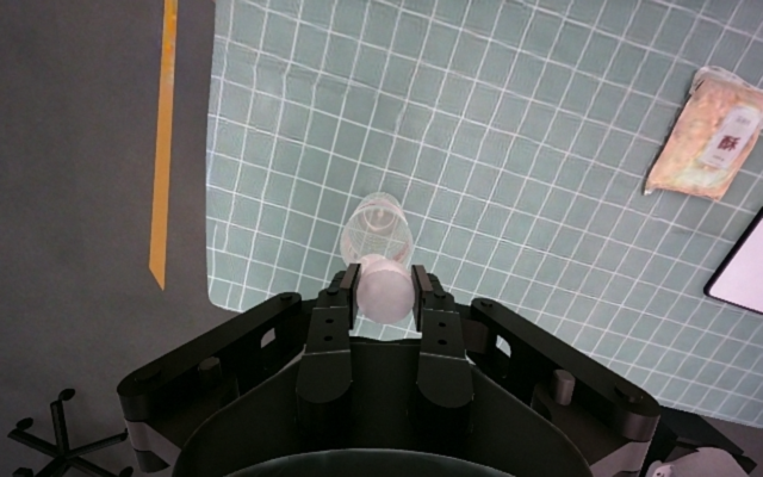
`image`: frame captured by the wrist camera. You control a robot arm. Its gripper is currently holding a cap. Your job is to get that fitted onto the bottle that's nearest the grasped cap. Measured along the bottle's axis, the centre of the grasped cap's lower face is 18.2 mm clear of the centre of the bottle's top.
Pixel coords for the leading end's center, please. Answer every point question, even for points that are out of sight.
(385, 284)
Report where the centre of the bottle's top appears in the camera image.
(373, 272)
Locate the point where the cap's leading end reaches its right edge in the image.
(411, 285)
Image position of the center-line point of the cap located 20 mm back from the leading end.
(385, 297)
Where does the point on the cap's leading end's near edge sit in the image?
(387, 259)
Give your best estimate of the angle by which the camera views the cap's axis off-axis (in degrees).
20°
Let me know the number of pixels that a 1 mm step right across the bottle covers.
1.5
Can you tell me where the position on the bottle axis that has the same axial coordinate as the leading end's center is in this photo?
(372, 284)
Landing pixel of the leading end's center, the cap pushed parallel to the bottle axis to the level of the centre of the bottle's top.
(385, 272)
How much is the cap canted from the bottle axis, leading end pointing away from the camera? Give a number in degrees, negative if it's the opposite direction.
6
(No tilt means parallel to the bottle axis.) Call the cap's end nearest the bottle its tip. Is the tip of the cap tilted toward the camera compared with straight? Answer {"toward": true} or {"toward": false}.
{"toward": false}
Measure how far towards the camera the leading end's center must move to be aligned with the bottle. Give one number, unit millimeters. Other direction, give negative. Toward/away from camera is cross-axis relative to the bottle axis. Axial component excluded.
-0.6
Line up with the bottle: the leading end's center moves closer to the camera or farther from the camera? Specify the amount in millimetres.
farther, 0.6 mm
